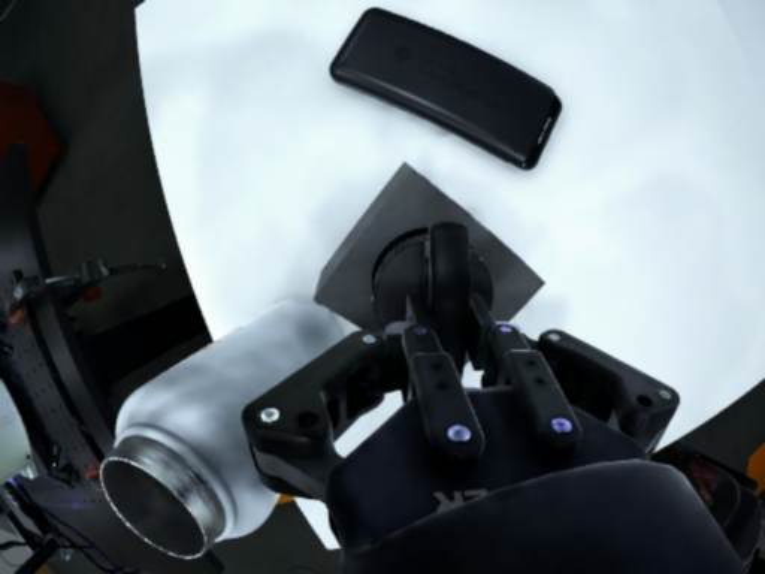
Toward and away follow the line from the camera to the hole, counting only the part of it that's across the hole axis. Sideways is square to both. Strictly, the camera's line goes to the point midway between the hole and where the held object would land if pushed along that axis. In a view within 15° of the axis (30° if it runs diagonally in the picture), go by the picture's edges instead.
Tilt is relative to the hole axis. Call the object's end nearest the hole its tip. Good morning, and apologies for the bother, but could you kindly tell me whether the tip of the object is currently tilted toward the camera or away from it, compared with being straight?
Away
